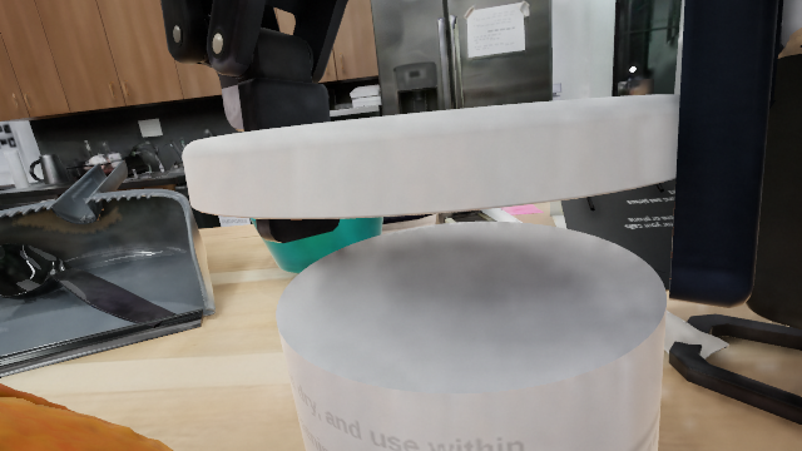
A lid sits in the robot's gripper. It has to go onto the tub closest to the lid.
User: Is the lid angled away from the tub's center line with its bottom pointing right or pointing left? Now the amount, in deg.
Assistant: 1° left
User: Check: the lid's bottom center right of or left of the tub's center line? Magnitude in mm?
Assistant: 3 mm left
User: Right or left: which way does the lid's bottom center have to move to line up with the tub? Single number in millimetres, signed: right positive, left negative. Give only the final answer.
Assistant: +3
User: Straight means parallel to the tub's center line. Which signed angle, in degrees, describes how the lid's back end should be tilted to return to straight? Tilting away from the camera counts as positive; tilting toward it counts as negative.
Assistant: -3°
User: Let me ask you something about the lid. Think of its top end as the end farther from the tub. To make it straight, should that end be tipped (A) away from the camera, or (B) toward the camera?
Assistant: B
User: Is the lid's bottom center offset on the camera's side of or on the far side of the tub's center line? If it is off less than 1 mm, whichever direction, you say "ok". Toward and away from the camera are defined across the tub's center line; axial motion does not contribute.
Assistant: camera's side
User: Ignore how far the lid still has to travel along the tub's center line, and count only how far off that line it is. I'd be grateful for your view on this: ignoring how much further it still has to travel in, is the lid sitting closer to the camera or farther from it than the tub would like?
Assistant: closer
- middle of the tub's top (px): x=455, y=271
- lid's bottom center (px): x=429, y=173
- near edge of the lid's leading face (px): x=424, y=218
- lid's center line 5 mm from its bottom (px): x=427, y=146
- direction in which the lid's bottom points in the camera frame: [0.09, 0.97, 0.22]
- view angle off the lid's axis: 85°
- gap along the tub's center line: 22 mm
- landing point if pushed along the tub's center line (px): x=440, y=281
